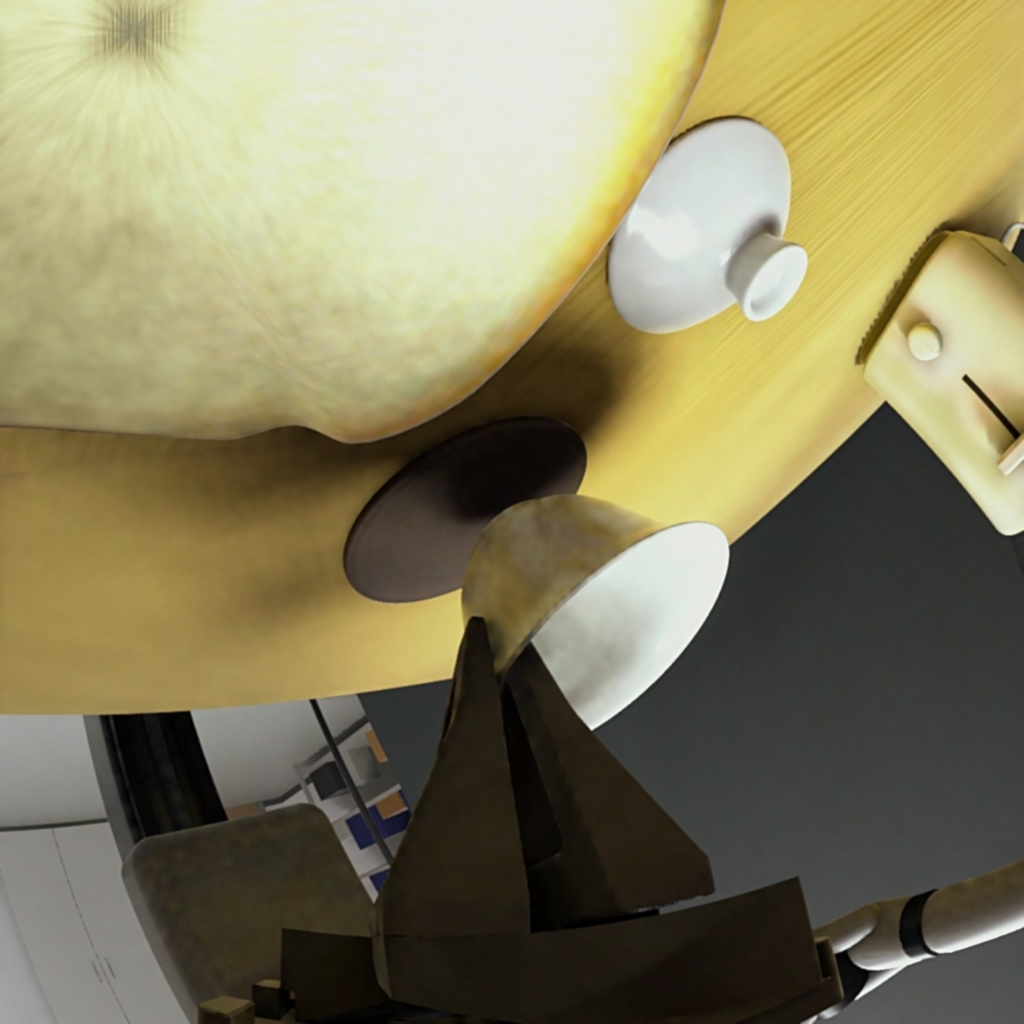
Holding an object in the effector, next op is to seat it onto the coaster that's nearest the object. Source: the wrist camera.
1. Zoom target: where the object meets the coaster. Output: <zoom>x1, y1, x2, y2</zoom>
<zoom>250, 320, 780, 850</zoom>
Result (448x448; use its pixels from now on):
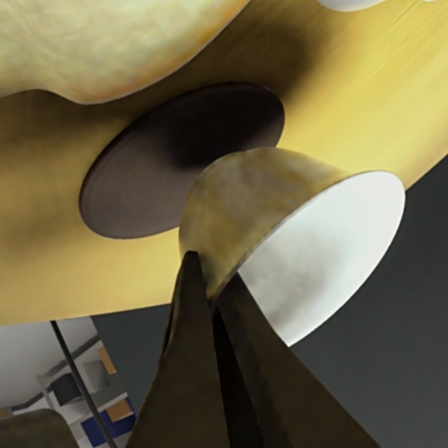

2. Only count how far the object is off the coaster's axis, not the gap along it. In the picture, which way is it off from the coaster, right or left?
right

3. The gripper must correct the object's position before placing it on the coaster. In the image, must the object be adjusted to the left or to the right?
To the left

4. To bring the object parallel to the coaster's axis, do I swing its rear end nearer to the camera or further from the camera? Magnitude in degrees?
Further, 16°

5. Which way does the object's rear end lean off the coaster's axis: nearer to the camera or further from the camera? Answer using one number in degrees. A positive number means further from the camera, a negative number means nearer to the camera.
-16

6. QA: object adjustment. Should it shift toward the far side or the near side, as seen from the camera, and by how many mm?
Far side, 10.4 mm

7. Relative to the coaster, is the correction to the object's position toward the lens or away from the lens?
Away from the lens

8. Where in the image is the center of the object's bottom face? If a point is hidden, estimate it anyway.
(225, 190)

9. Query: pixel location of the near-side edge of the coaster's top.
(150, 117)

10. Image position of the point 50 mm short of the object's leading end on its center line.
(307, 279)

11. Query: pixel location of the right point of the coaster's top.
(286, 112)

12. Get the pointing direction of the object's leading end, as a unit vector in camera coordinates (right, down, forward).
[-0.53, -0.54, 0.65]

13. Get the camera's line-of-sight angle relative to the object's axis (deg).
52°

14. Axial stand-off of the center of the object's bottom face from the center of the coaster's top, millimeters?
19.7 mm

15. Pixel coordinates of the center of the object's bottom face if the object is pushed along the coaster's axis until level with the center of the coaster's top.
(201, 153)

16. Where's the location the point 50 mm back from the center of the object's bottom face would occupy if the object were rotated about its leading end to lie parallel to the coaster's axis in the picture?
(297, 298)

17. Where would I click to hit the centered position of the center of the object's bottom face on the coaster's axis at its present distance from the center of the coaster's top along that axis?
(212, 210)
